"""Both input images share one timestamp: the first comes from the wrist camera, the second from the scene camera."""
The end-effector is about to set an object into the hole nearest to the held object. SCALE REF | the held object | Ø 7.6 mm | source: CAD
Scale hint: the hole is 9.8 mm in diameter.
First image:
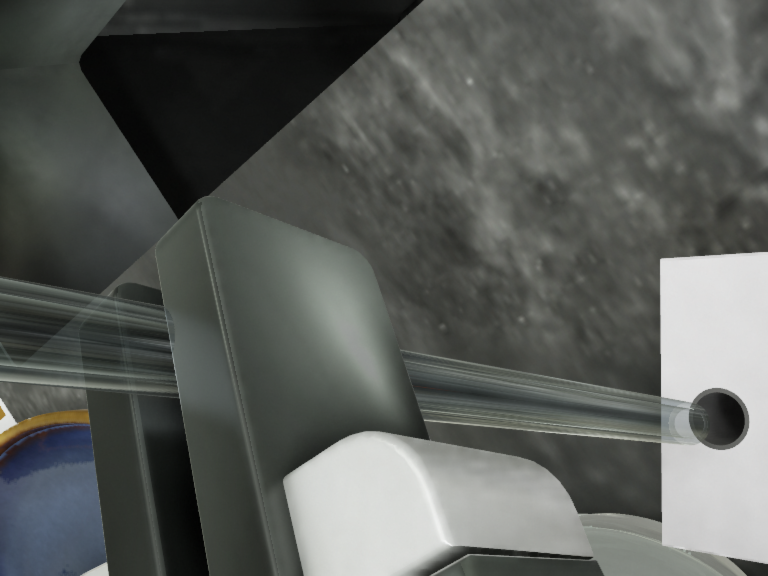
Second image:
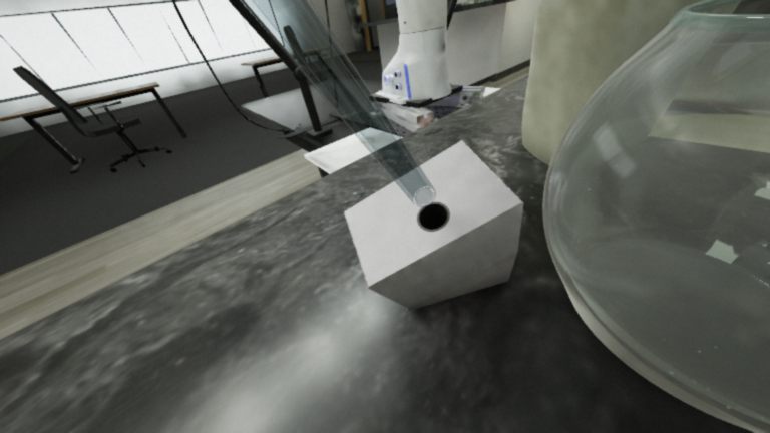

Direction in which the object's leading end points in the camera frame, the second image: [0.50, 0.44, 0.75]
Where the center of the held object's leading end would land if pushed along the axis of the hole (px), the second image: x=433, y=215
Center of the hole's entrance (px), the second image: x=433, y=216
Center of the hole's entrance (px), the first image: x=718, y=418
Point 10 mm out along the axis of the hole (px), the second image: x=425, y=201
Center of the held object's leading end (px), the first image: x=689, y=423
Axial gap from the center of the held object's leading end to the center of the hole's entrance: 0.0123 m
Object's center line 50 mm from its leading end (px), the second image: x=298, y=29

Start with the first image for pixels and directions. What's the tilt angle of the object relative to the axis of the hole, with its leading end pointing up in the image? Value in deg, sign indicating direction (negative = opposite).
-6

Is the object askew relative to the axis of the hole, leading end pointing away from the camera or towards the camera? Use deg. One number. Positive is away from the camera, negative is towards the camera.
3

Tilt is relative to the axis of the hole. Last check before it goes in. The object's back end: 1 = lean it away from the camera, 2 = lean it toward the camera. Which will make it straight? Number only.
1
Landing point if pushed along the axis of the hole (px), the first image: x=718, y=420
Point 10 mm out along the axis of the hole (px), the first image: x=695, y=421
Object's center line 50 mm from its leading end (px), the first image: x=540, y=403
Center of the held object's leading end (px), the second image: x=424, y=197
